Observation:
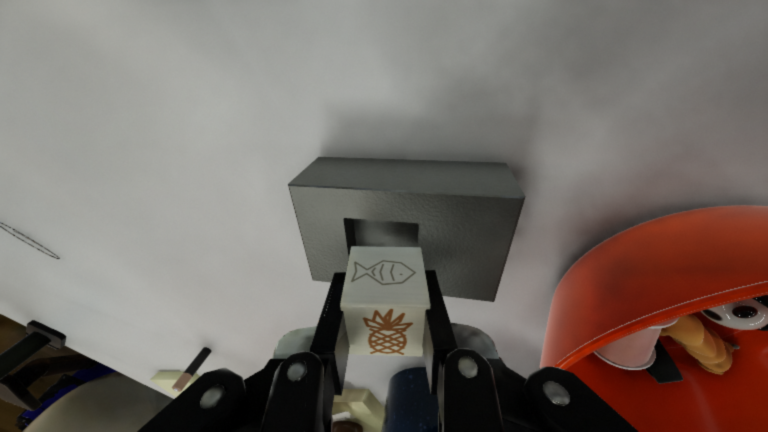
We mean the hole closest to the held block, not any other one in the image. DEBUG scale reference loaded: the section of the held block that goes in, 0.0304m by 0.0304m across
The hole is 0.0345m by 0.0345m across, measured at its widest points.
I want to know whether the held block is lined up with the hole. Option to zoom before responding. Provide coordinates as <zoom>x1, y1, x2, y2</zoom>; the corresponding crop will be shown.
<zoom>310, 180, 470, 340</zoom>
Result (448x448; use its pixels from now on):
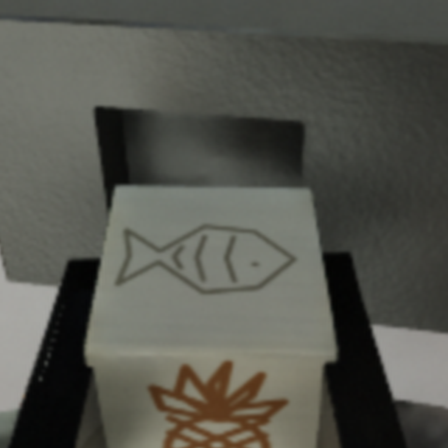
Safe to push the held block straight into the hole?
No. Tilt the held block's rear end 9° left and 3° away from the camera, pivoting on its leading end. Turn it 2° counterclockwise, as seen from its rear end. Shift the held block 4.5 mm left and 3.6 mm toward the camera. Then push it straight in.
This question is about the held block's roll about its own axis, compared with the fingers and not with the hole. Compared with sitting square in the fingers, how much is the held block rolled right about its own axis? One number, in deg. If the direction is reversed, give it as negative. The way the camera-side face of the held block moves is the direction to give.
1
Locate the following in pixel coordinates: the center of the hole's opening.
[200, 196]
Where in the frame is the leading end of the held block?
[211, 256]
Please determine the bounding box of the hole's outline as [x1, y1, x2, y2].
[92, 105, 304, 278]
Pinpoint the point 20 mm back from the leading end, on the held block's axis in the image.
[210, 359]
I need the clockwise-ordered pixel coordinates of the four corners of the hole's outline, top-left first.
[92, 105], [304, 121], [297, 278], [114, 258]
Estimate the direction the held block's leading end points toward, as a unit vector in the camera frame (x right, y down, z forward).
[0.01, -0.54, 0.84]
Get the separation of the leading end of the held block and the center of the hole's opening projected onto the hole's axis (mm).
9.4
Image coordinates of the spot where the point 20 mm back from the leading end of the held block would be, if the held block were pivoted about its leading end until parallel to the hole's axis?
[186, 358]
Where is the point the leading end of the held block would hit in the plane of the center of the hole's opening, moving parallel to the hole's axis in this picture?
[221, 218]
